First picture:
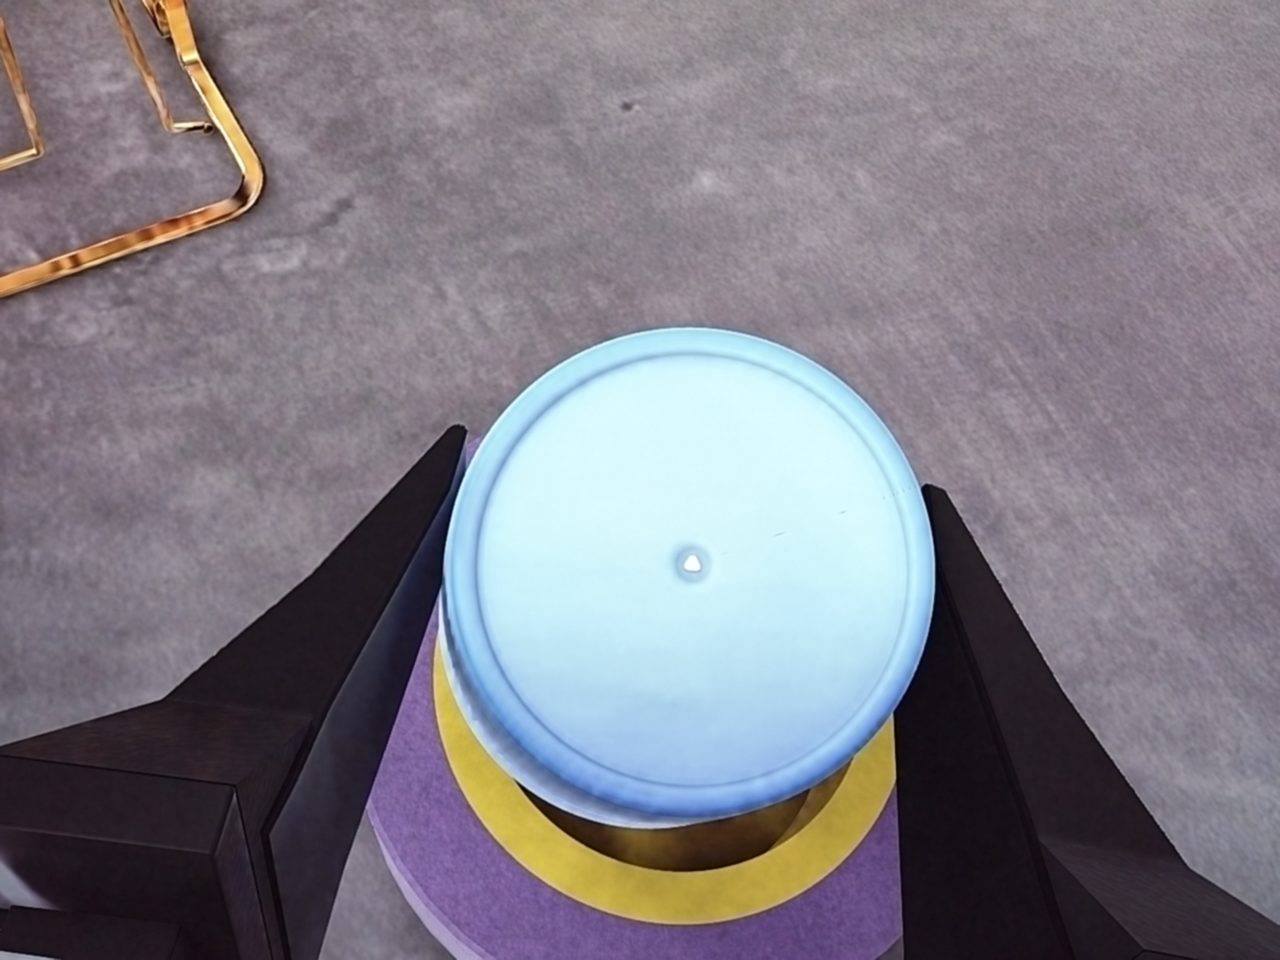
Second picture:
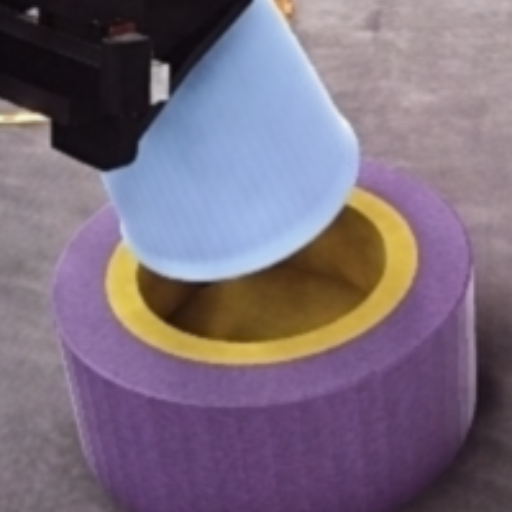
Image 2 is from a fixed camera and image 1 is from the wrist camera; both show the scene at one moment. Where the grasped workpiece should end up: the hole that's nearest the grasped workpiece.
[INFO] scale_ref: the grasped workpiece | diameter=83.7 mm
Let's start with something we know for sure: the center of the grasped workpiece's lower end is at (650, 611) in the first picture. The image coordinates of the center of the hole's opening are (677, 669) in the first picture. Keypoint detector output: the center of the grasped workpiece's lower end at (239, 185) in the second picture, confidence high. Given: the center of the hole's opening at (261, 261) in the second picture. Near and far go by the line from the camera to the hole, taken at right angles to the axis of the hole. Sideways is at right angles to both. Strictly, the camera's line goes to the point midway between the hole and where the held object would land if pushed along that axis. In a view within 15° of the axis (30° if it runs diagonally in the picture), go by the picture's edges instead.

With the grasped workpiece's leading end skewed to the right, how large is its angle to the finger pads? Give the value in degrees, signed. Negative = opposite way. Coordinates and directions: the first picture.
1
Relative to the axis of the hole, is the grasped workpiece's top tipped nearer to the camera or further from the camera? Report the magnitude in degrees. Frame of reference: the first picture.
nearer, 17 degrees
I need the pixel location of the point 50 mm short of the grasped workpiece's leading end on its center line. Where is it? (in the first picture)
(664, 595)
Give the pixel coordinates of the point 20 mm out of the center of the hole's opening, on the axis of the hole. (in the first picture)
(693, 642)
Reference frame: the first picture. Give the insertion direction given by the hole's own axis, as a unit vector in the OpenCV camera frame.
[-0.14, 0.42, 0.90]
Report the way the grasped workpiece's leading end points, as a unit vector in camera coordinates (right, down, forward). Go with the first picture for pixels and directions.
[-0.04, 0.16, 0.99]
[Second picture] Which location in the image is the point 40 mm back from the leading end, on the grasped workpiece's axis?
(196, 98)
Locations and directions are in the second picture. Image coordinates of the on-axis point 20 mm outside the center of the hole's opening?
(255, 212)
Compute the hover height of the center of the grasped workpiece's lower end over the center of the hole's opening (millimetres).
25.1 mm
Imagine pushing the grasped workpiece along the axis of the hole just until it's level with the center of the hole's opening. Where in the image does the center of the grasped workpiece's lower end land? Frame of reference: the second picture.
(247, 246)
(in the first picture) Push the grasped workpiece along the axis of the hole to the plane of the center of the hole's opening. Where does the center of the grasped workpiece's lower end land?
(634, 648)
